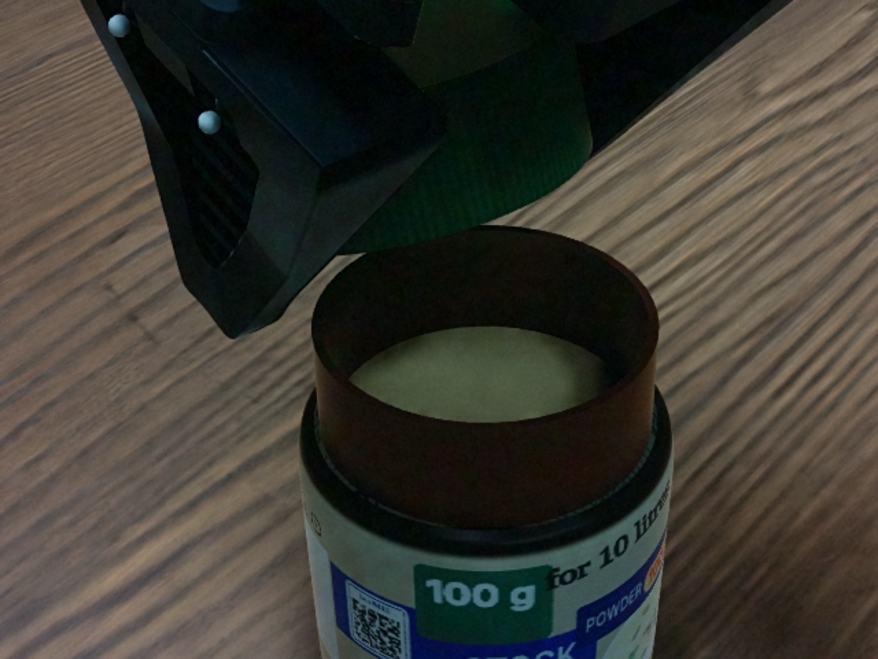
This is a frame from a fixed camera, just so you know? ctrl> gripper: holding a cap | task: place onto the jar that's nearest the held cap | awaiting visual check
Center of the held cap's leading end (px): [397, 176]
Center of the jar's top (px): [484, 318]
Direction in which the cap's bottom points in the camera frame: [0.20, 0.89, 0.41]
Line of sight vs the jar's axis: 54.1°
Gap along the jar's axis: 18.1 mm
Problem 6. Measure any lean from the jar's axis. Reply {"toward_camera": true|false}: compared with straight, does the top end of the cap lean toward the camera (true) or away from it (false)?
{"toward_camera": false}
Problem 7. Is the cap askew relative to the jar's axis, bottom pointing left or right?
Right
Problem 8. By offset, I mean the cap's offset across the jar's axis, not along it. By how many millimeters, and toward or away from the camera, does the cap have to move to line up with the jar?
17.2 mm toward the camera.
